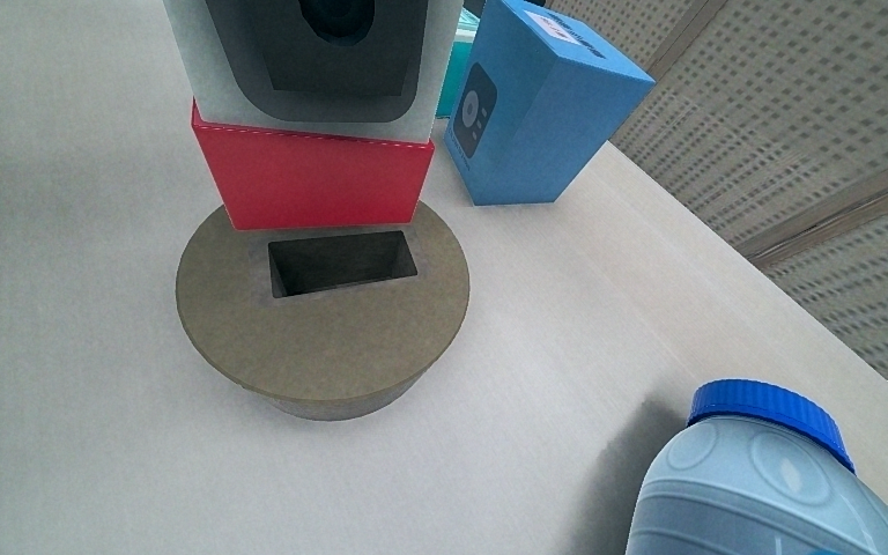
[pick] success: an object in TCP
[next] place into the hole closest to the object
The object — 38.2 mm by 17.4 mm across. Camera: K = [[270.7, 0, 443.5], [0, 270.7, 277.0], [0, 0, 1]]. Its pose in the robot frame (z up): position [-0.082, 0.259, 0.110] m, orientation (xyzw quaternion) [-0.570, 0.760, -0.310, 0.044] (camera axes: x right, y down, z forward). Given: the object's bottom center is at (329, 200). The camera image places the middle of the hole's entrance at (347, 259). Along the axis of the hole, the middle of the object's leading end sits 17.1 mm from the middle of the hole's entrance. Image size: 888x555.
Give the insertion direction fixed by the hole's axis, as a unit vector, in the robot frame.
[0.00, 0.00, -1.00]
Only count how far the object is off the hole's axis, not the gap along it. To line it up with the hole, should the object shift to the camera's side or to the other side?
the camera's side
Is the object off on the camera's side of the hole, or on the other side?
the other side
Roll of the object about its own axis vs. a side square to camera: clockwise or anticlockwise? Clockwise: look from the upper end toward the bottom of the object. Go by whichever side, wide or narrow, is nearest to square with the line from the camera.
anticlockwise
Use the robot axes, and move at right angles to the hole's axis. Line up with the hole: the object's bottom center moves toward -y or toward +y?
-y
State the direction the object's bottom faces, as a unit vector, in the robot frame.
[-0.01, 0.04, -1.00]
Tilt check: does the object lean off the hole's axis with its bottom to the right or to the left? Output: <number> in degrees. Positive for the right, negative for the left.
-2
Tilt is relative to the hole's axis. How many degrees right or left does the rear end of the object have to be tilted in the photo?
2° left.
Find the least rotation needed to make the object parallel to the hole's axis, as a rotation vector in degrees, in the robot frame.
[-3, 0, 0]
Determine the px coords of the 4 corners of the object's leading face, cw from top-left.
(232, 173), (394, 178), (412, 223), (234, 231)
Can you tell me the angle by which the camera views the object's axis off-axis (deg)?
47 degrees
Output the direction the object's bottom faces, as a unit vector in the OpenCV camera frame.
[-0.32, 0.53, 0.78]
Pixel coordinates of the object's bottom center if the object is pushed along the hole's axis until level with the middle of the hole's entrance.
(332, 243)
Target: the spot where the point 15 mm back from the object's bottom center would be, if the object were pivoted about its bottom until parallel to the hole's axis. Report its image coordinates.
(325, 144)
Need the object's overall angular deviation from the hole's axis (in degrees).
3 degrees
